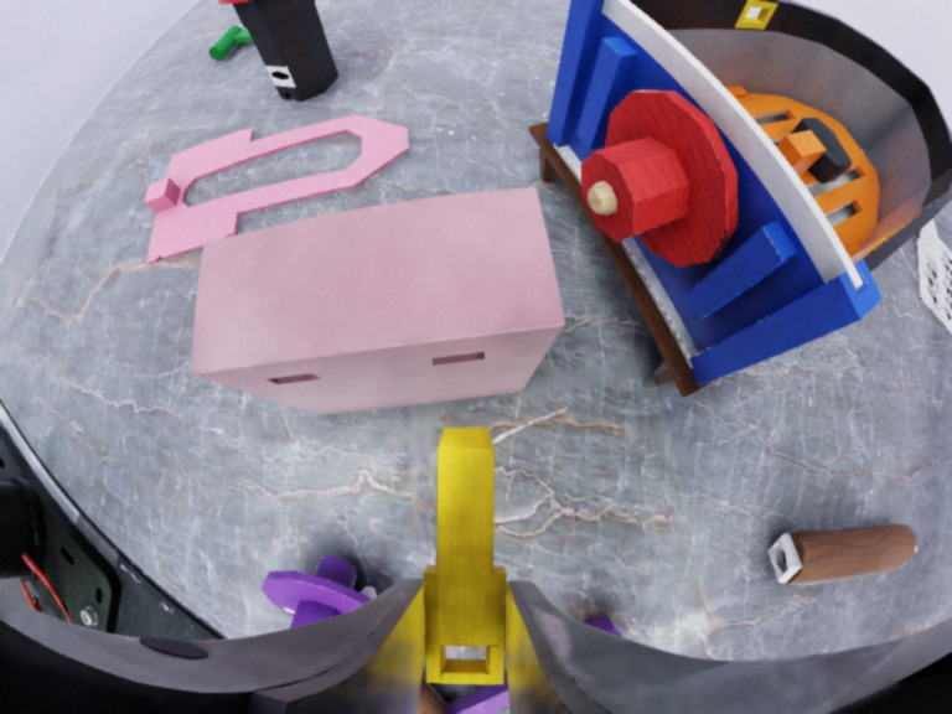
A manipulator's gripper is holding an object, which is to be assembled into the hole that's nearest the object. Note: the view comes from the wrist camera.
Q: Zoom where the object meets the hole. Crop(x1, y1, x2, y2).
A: crop(280, 210, 670, 600)
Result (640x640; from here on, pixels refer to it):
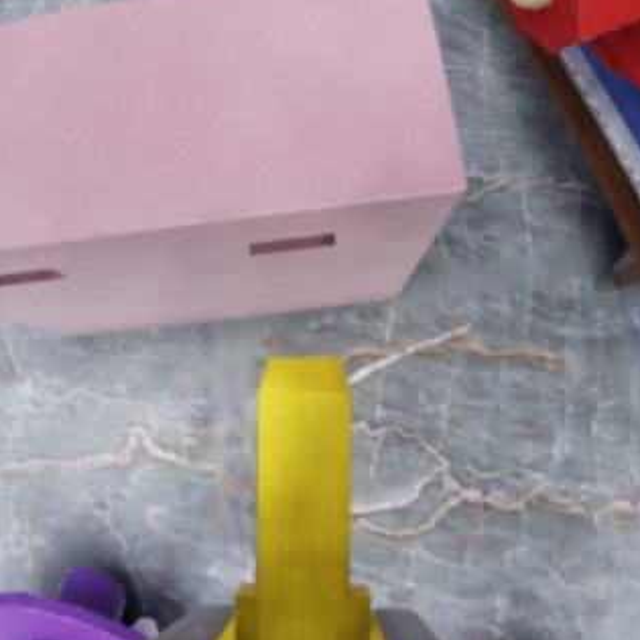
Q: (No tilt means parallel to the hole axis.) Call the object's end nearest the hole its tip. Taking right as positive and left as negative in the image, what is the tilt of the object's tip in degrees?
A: 7.5°
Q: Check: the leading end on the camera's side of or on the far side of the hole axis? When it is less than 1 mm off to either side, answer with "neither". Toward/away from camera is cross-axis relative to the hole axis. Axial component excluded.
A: Camera's side
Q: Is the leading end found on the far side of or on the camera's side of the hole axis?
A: Camera's side
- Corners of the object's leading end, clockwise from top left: [265, 356], [343, 357], [343, 358], [268, 358]
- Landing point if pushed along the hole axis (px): [290, 238]
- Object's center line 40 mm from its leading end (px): [303, 627]
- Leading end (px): [305, 357]
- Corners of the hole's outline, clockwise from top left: [244, 244], [336, 233], [335, 245], [250, 255]
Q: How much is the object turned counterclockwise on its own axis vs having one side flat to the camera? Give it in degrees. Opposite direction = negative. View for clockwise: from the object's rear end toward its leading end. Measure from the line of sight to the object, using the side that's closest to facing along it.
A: 2.3
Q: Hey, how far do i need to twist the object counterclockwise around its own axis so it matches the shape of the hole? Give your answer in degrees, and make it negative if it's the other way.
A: -0.7
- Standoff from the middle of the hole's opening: 17.7 mm
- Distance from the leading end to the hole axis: 3.9 mm
